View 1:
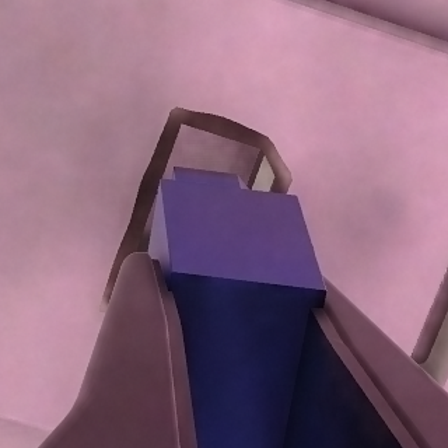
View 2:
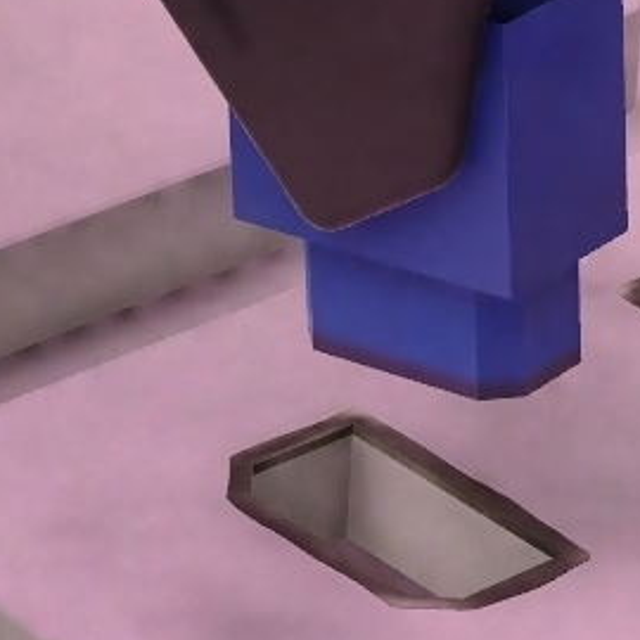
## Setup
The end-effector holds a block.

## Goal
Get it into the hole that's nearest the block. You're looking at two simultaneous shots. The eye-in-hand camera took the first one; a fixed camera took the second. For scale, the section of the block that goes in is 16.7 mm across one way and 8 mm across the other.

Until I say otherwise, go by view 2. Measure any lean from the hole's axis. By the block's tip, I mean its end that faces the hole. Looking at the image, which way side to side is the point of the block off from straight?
Right
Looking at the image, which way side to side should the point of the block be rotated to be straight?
Left
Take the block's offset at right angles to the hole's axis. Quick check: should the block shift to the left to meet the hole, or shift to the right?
It should shift to the left.
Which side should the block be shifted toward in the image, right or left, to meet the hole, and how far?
Left, 2 mm
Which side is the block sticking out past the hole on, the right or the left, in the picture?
right
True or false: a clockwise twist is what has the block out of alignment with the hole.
False
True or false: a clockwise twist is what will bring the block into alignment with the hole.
True
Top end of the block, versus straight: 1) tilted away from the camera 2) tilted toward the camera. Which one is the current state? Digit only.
1
